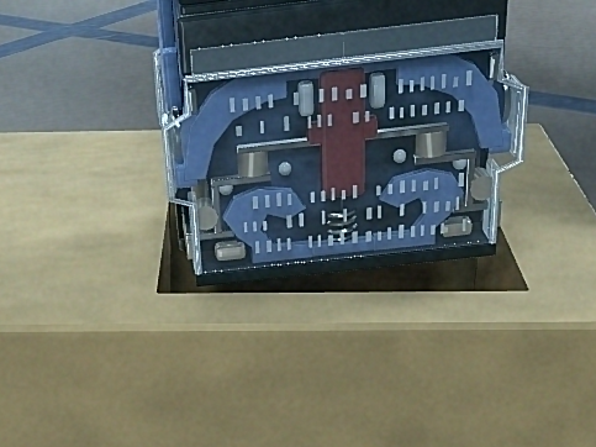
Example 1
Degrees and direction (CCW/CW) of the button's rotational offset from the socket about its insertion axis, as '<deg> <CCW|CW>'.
5 CCW

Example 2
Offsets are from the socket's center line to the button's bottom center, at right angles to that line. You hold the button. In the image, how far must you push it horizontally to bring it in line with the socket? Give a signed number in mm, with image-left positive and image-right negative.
-0.7 mm

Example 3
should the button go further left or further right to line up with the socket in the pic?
further right

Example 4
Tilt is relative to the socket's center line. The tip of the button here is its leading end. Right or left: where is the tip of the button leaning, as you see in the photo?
right

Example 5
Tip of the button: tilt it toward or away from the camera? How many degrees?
Toward, 2°

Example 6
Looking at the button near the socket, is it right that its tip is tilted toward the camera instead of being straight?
No

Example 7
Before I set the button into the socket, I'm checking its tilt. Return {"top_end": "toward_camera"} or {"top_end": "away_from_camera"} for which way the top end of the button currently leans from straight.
{"top_end": "toward_camera"}
